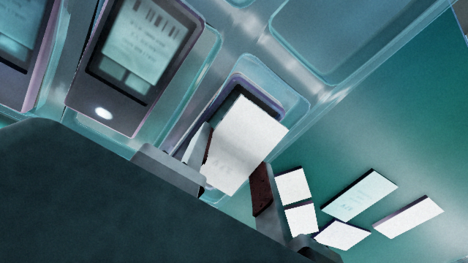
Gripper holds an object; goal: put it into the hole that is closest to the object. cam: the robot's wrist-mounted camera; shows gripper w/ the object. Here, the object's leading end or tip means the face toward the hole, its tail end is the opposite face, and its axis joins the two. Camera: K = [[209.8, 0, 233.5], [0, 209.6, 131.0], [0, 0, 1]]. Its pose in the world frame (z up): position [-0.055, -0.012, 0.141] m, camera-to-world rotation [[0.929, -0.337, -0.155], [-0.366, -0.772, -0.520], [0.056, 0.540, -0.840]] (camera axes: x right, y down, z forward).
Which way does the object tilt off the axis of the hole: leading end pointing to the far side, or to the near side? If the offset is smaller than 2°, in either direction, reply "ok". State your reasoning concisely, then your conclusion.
If it were straight, the object would be seen about 37° from end-on
It's seen about 26° from end-on
Its tail end leans 37 - 26 = 11° to the near side, so its leading end points to the far side
Answer: Far side
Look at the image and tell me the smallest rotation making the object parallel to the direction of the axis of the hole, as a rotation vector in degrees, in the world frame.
[11, -4, 0]
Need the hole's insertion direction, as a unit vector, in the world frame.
[0.00, 0.00, -1.00]
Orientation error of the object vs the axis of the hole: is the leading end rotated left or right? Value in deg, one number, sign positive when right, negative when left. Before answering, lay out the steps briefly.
Leading end at [235, 147]
10 mm back along its center line: [236, 154]
If it were straight, that would be at [236, 156]
The difference has a component of 0.3 px right
At about 1.48 px/mm, that's 0.3 / 1.48 = 0.2 mm
Its tail end leans asin(0.2 / 10) = 1° that way, so its leading end points left
Answer: -1
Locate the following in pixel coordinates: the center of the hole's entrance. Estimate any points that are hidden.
[232, 131]
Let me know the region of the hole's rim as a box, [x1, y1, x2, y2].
[185, 82, 281, 169]
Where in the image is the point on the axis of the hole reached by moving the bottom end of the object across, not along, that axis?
[233, 147]
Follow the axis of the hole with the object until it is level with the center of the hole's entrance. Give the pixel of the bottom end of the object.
[233, 131]
